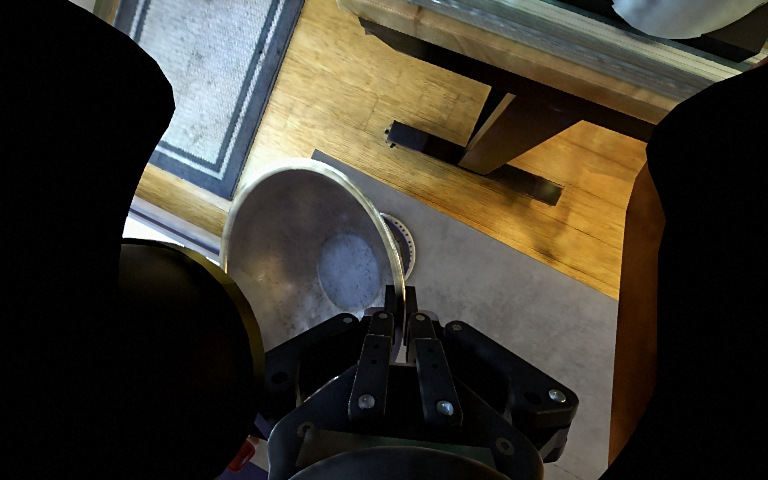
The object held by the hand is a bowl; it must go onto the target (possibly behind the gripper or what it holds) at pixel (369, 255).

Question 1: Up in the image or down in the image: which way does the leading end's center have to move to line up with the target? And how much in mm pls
Up, 9.2 mm

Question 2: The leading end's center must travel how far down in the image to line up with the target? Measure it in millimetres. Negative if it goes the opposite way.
-9.2

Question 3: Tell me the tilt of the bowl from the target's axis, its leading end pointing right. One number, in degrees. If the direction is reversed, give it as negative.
+23

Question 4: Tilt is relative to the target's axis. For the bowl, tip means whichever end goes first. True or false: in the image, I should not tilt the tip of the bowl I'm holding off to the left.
False

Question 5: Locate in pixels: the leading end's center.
(346, 269)

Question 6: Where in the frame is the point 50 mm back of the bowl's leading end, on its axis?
(312, 278)

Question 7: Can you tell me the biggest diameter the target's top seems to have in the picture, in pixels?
82 px

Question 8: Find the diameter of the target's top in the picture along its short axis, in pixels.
79 px

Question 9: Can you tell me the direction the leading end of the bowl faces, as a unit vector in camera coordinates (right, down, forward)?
[0.49, -0.08, 0.87]

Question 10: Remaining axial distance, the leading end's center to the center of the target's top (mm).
Hard to tell from nearly end-on: about 6 to 39 mm. A look from the side would help.

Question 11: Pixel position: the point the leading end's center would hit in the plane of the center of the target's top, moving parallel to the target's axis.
(354, 263)

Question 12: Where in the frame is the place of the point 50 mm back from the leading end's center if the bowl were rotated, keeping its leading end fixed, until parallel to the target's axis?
(332, 280)
